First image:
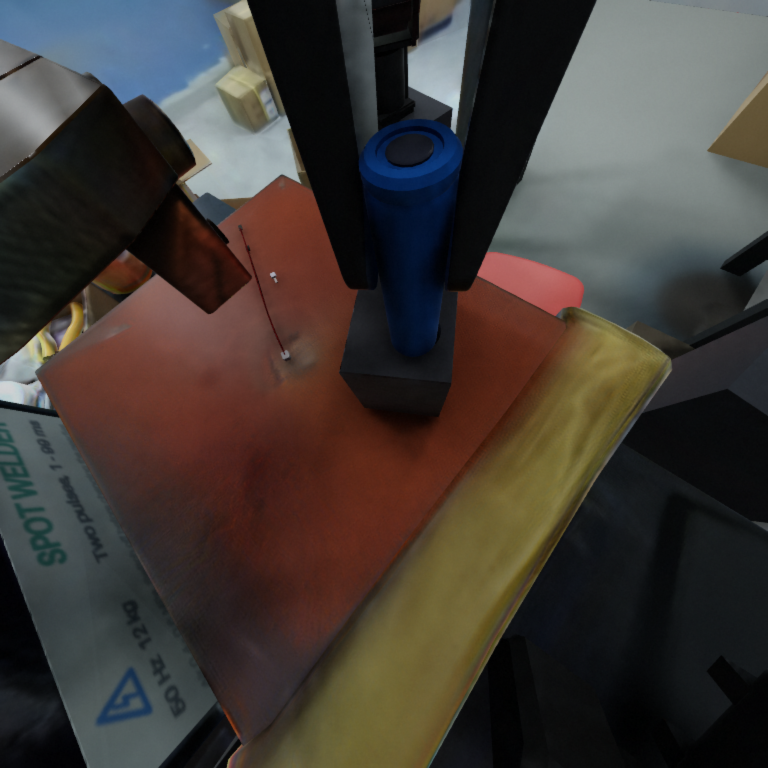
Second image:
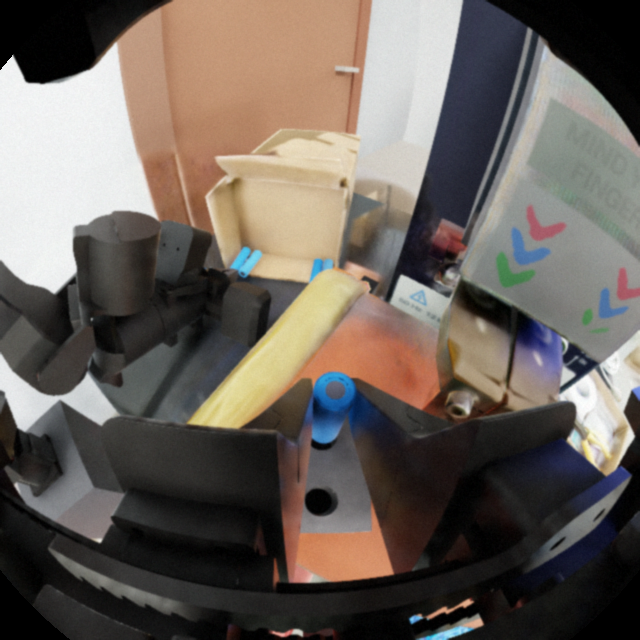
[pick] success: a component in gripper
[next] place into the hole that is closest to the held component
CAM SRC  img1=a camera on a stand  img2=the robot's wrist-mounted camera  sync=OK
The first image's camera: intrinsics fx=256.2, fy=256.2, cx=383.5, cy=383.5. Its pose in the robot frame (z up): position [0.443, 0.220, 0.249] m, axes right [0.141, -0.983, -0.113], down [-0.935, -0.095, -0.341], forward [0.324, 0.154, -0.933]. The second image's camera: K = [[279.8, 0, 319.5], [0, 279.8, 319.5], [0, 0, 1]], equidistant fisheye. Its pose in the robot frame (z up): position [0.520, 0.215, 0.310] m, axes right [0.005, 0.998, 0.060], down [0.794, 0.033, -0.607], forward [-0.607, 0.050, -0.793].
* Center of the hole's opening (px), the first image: [417, 330]
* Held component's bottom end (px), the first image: [413, 337]
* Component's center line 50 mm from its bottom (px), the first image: [409, 147]
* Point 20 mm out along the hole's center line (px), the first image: [417, 287]
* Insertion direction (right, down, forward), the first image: [0.11, 0.34, 0.93]
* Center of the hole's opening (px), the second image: [321, 435]
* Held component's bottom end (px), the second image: [323, 429]
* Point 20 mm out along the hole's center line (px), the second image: [325, 424]
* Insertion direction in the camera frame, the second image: [-0.06, 0.61, 0.79]
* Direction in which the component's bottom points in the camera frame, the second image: [-0.06, 0.61, 0.79]
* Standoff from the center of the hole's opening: 0.0002 m
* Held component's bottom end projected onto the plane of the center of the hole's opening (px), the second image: [323, 429]
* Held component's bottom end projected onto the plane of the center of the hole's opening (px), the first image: [413, 338]
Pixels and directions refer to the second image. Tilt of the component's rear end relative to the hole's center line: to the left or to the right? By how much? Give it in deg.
0 degrees
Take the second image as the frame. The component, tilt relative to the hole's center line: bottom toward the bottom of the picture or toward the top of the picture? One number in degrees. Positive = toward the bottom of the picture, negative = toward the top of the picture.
0
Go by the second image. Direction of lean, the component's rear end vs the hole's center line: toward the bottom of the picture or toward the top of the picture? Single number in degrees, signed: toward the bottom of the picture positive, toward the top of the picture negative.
0
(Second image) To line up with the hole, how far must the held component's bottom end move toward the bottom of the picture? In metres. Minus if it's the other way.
0.0028
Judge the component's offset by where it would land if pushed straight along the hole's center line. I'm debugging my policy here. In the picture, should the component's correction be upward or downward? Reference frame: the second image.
Downward
